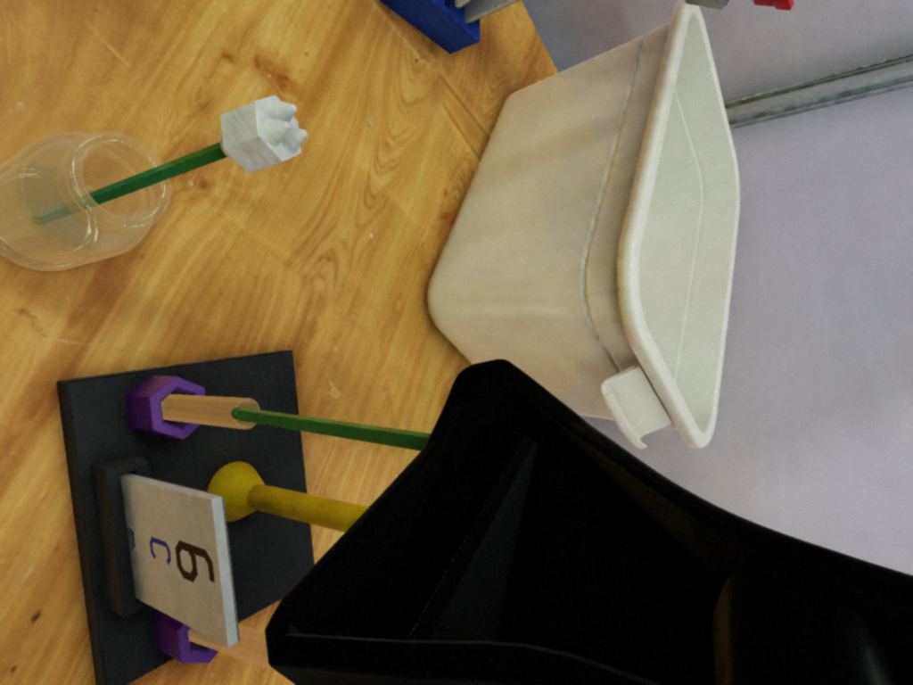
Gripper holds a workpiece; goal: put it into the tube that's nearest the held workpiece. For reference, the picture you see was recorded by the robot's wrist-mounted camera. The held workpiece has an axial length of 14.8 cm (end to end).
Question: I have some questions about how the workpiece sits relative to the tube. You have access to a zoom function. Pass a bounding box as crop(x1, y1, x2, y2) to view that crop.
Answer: crop(160, 350, 300, 490)
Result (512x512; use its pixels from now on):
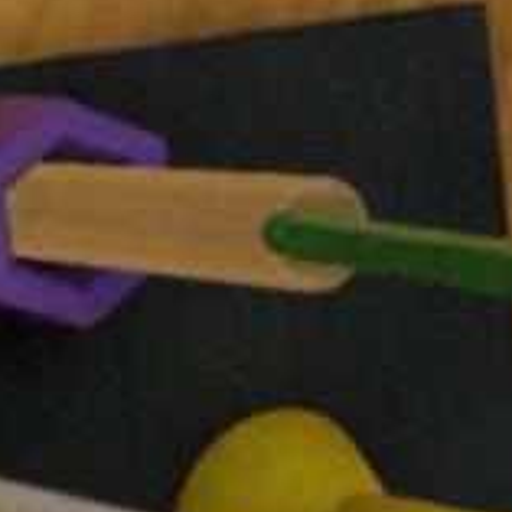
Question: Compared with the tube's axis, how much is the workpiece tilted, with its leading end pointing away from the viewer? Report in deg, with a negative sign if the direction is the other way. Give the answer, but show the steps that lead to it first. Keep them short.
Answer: If it were straight, the workpiece would be seen about 32° from end-on
It's seen about 29° from end-on
Its tail end leans 32 - 29 = 3° toward the viewer, so its leading end points away from the viewer
=> 3
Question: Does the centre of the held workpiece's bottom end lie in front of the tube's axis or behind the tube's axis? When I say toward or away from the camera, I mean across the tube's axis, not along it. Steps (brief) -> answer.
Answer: Leading end at (274, 231), tube at (319, 234)
Gap along the axis ≈ 7.0 mm
Pushed straight in, it lands at (236, 228)
Its miss has a component of 83.1 px toward the viewer
Scale that way ≈ 8.32 px/mm
Offset = 83.1 / 8.32 = 10.0 mm
=> In front
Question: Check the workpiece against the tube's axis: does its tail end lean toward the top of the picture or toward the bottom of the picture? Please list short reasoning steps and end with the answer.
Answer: Leading end at (274, 231)
30 mm back along its center line: (434, 255)
If it were straight, that would be at (450, 246)
The difference has a component of 11.0 px toward the bottom of the picture
At about 10.6 px/mm, that's 11.0 / 10.6 = 1.0 mm
Its tail end leans asin(1.0 / 30) = 2° that way, so its leading end points toward the top of the picture
=> Down
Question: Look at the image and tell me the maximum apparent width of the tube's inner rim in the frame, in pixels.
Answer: 98
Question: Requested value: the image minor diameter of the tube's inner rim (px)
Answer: 84
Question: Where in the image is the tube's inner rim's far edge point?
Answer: (361, 237)
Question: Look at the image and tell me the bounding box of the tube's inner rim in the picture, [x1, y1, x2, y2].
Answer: [275, 186, 362, 282]
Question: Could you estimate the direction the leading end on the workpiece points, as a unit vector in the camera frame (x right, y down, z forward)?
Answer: [-0.76, 0.00, 0.65]
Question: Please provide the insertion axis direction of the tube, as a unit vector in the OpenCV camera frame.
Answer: [-0.80, 0.03, 0.60]
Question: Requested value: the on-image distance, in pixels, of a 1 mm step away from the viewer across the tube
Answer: 8.0
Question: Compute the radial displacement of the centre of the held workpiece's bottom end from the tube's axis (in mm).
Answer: 10.0
